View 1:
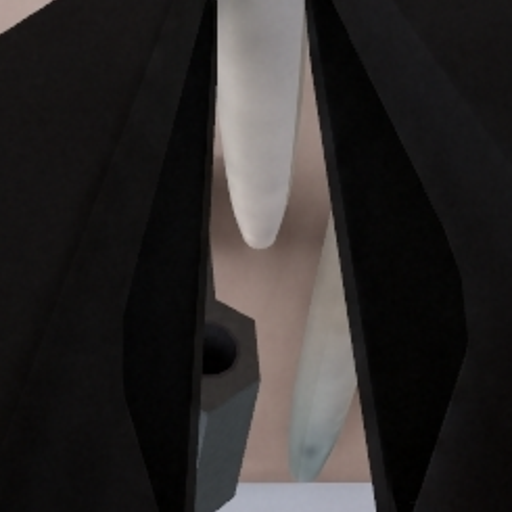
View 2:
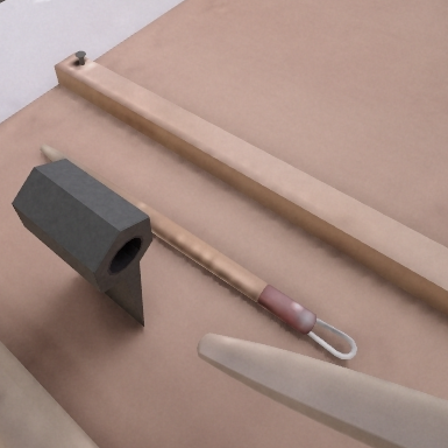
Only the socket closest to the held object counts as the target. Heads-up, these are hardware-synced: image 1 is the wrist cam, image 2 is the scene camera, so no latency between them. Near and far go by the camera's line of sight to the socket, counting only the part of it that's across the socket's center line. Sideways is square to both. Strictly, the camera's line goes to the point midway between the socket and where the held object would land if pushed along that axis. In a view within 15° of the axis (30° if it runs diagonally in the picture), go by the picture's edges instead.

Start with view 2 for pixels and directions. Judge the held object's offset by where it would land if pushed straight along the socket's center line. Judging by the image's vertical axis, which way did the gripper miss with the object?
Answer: Down

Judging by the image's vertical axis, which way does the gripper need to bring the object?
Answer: Up

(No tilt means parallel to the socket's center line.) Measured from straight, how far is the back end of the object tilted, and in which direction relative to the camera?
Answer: 17.8°, toward the camera

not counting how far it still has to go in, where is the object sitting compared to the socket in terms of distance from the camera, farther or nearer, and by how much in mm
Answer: nearer, 2.7 mm

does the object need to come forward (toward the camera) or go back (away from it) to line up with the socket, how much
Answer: back, 2.7 mm

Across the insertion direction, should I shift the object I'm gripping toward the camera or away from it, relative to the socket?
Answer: I should shift it away from the camera.

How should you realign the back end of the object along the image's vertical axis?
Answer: Tilt it down

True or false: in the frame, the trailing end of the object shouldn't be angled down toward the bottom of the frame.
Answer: False

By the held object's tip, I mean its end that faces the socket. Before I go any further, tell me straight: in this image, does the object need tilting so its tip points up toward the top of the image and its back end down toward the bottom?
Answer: Yes
